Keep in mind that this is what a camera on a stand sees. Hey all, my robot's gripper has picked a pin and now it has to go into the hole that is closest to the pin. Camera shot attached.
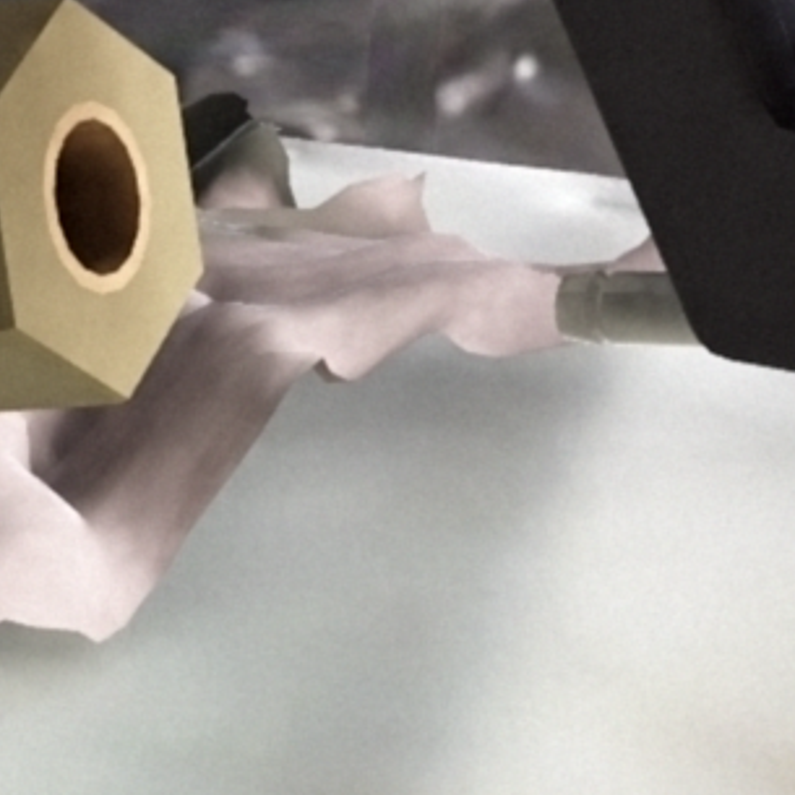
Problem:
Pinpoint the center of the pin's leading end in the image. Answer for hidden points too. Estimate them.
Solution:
[568, 306]

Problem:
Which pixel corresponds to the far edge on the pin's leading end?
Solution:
[584, 304]

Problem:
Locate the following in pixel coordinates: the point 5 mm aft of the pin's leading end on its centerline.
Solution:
[649, 308]

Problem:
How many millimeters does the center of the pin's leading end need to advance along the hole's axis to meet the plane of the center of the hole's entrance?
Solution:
24.3 mm

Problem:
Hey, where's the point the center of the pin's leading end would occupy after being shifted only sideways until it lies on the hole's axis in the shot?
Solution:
[476, 155]

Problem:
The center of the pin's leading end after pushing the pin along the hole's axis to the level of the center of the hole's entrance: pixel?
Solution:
[197, 339]

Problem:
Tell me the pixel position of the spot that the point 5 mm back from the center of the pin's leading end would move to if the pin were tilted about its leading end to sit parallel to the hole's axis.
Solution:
[649, 299]

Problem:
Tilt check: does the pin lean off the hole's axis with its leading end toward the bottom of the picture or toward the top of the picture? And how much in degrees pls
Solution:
up, 6 deg

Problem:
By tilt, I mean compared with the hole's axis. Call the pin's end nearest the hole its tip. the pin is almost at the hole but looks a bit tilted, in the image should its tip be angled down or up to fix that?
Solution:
its tip should be angled down.

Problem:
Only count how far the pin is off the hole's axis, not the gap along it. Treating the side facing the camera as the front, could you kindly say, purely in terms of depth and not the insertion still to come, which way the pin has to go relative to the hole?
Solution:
Toward the front

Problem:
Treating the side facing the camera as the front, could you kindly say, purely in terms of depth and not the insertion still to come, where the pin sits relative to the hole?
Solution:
Behind it

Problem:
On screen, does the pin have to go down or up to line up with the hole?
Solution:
Up

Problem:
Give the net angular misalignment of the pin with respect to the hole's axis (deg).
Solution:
6 deg
